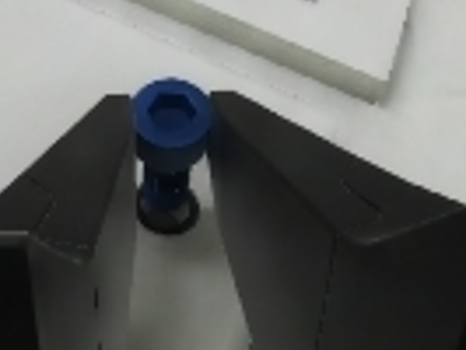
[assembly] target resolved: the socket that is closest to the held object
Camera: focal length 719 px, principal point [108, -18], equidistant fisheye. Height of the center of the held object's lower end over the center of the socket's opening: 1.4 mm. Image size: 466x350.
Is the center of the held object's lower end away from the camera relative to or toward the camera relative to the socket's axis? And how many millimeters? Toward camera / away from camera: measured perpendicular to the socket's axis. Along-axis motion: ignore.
1 mm away
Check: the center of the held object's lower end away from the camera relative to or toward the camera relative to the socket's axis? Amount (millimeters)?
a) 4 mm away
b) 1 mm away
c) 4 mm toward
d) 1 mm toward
b
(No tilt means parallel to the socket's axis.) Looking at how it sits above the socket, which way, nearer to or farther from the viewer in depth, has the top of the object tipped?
Toward the viewer
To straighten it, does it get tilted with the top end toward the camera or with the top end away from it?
Top away
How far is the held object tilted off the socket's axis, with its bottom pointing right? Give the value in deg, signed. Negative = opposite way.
5
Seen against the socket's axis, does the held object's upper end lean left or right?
Left
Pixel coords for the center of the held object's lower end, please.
[164, 193]
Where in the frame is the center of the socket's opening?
[165, 205]
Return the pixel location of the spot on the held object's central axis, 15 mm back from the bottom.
[168, 153]
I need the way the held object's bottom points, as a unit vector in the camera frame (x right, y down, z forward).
[0.03, 0.68, 0.73]
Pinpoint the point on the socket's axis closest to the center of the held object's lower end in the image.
[167, 201]
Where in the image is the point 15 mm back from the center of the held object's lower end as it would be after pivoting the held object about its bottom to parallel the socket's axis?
[179, 144]
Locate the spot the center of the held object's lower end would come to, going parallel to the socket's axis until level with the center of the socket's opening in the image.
[163, 198]
